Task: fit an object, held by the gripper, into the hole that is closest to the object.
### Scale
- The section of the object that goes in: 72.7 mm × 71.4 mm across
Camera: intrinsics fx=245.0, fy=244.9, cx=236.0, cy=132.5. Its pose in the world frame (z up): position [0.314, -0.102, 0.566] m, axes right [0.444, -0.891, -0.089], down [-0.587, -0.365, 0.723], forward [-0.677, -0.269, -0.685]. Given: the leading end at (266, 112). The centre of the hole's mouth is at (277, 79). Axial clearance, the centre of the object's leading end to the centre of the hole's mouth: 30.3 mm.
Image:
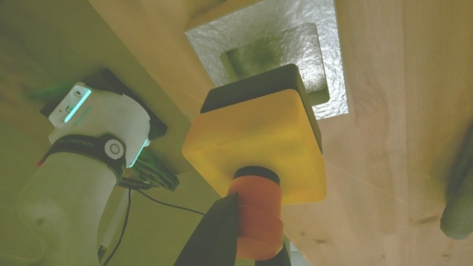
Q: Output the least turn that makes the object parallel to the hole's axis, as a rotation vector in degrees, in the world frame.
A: [6, 1, 0]
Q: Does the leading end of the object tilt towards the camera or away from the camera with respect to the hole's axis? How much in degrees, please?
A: 2 degrees away
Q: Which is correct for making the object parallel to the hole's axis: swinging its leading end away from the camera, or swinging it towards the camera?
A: towards
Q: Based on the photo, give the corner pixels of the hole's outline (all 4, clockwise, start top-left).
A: (217, 54), (315, 19), (330, 101), (251, 120)
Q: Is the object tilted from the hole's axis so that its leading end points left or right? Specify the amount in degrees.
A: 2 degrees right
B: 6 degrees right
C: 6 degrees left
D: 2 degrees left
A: B
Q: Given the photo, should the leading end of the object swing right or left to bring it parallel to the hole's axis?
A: left
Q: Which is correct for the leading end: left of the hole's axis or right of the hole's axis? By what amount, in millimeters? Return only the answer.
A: 9.7 mm left
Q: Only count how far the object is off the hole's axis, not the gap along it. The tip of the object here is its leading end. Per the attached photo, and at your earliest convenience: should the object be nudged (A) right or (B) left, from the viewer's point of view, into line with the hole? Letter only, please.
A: A
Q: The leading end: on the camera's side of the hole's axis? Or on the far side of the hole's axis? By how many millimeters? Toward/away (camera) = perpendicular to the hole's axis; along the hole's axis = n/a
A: 10.3 mm to the far side
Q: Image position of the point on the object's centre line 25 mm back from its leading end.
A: (262, 133)
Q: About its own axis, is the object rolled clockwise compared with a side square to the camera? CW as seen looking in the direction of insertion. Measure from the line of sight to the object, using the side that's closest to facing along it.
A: no
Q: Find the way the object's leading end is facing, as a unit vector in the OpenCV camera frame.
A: [0.19, -0.69, 0.69]
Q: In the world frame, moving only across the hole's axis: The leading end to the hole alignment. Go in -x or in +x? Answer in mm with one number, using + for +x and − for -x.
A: 13.9
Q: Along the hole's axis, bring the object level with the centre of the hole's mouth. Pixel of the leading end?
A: (266, 89)
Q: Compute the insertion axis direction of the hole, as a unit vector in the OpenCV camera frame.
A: [0.09, -0.72, 0.69]
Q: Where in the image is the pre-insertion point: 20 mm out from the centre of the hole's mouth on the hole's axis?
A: (278, 93)
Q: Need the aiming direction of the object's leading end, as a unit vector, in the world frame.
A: [0.02, -0.10, -0.99]
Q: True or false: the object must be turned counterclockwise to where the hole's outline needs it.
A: False
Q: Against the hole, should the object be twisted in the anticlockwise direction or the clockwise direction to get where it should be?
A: clockwise
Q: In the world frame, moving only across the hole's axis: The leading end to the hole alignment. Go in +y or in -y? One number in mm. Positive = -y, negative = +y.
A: 2.4
